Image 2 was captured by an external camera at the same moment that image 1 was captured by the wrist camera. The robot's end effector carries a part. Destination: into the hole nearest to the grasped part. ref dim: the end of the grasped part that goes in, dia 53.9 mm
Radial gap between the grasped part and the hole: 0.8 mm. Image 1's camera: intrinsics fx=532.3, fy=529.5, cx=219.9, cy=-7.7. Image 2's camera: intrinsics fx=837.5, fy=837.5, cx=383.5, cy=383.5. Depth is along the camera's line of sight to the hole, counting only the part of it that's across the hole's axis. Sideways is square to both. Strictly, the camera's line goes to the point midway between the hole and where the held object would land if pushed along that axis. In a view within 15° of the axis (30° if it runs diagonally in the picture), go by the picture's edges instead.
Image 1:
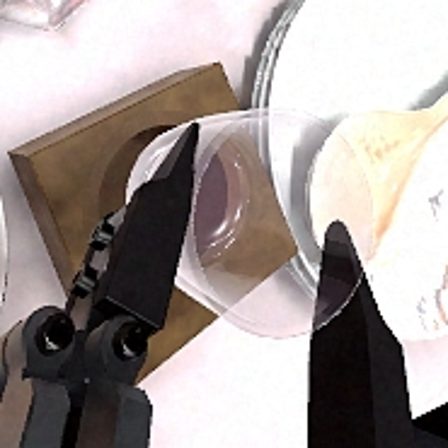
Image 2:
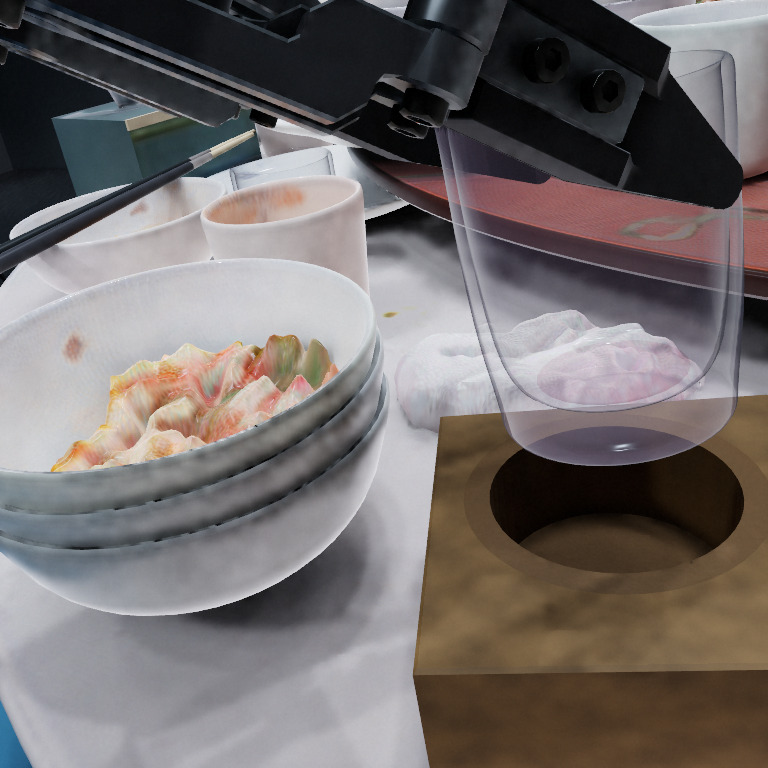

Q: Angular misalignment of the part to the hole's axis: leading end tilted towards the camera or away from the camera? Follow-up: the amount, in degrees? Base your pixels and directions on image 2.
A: towards, 3°
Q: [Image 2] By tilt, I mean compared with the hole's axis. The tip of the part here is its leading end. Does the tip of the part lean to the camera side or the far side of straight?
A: It leans to the camera side, by 3°.
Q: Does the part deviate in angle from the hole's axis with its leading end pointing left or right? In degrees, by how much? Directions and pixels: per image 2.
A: right, 5°
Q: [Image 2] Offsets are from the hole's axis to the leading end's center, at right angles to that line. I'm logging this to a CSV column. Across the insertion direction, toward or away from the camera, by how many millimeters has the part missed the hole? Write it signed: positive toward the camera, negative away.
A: -2.3
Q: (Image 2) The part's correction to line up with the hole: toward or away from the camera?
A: Toward
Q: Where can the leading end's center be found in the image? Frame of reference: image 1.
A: (191, 194)
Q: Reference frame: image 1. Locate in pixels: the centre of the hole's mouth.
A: (167, 196)
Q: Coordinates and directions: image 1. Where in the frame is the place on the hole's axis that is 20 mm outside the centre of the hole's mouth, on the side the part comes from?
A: (189, 202)
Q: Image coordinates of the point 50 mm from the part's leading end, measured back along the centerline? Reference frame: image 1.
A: (253, 208)
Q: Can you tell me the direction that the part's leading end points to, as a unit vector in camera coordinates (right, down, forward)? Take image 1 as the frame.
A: [-0.40, 0.25, 0.88]
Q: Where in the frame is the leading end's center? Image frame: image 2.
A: (616, 409)
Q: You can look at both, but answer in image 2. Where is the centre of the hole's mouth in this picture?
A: (611, 490)
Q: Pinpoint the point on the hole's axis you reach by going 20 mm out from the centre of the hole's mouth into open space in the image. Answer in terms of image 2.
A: (609, 415)
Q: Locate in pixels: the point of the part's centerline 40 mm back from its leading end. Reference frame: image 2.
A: (594, 233)
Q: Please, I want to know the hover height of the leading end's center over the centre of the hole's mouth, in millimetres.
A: 20.0 mm
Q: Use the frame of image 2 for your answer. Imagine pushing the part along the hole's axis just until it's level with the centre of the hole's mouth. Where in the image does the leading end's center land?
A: (617, 484)
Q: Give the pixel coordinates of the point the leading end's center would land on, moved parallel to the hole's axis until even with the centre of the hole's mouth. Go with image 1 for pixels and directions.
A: (168, 189)
